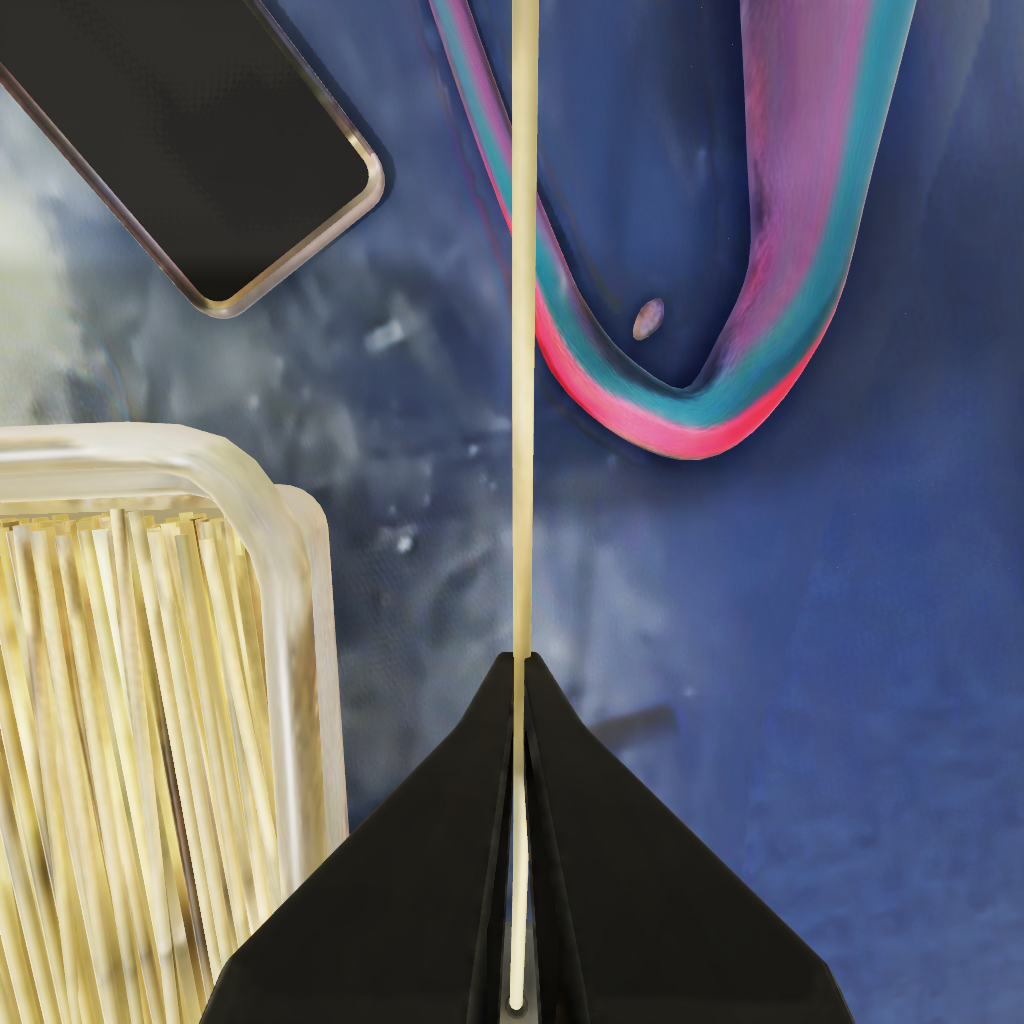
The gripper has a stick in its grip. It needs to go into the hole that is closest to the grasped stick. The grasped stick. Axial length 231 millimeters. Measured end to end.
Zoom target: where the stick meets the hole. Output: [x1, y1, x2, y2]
[470, 924, 570, 1024]
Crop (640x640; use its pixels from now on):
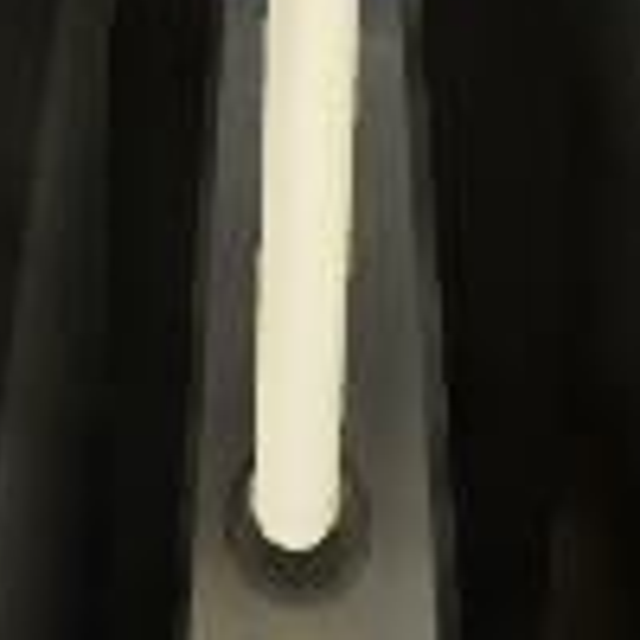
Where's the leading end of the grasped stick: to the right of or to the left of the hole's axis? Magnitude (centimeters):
0.0 cm
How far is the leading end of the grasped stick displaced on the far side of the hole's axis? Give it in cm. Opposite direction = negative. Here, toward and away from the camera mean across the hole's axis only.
0.0
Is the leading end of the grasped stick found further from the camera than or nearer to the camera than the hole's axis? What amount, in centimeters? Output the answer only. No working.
0.0 cm
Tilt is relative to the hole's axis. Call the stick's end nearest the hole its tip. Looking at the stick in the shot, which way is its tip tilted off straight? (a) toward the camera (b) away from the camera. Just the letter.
a
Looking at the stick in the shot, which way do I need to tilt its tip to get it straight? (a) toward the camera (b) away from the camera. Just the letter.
b
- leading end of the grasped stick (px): [296, 497]
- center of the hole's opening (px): [298, 521]
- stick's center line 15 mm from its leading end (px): [298, 283]
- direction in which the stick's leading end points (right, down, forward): [0.00, 0.94, 0.34]
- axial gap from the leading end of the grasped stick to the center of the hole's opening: 0.3 cm
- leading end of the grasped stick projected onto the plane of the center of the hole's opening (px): [296, 529]
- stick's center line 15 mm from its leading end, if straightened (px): [297, 299]
